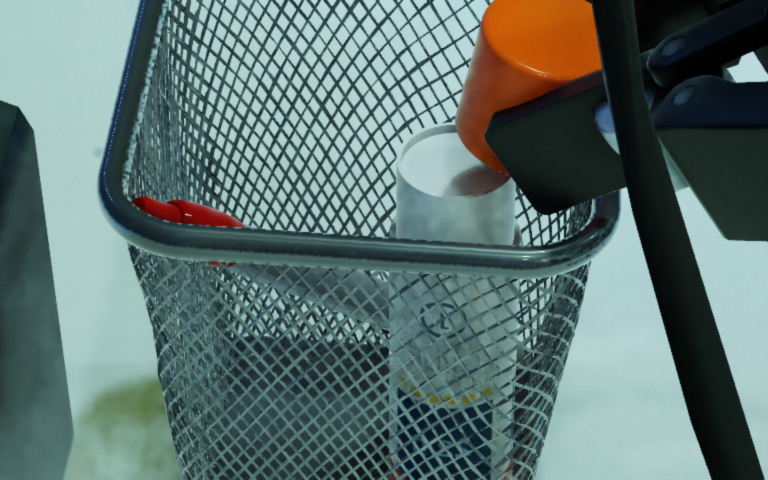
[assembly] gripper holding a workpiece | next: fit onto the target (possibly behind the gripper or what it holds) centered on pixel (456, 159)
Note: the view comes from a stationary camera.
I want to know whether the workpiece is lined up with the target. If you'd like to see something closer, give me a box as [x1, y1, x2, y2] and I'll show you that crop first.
[280, 0, 750, 470]
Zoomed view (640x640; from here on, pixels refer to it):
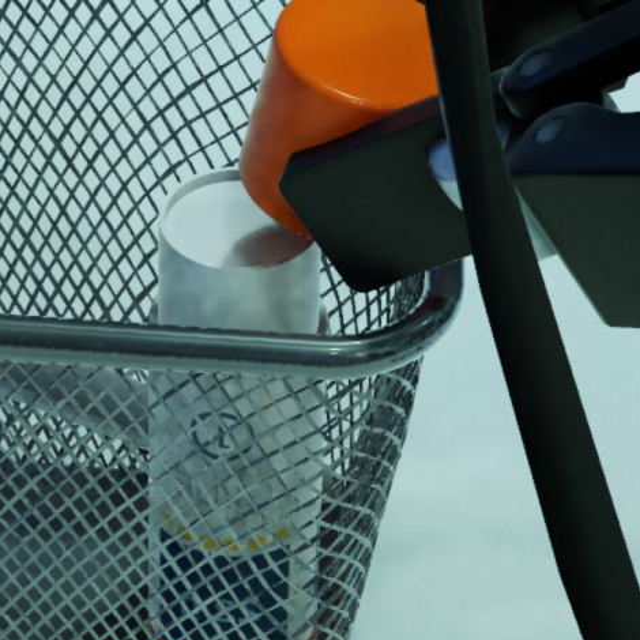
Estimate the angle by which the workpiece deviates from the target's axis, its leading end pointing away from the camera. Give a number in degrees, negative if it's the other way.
2
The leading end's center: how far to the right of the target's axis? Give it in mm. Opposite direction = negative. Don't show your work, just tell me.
13
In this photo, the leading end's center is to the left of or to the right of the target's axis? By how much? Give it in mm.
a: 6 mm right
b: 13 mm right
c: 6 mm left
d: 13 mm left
b
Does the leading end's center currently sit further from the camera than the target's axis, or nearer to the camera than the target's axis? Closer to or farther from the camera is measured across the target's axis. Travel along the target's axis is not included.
nearer
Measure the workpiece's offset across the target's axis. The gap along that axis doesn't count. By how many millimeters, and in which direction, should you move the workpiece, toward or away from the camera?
7 mm away from the camera
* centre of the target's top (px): x=240, y=217
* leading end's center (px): x=332, y=180
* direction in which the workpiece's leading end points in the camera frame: [-0.18, 0.71, 0.68]
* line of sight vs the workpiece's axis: 50°
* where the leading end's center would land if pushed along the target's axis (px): x=329, y=251
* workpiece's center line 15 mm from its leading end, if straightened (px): x=336, y=95
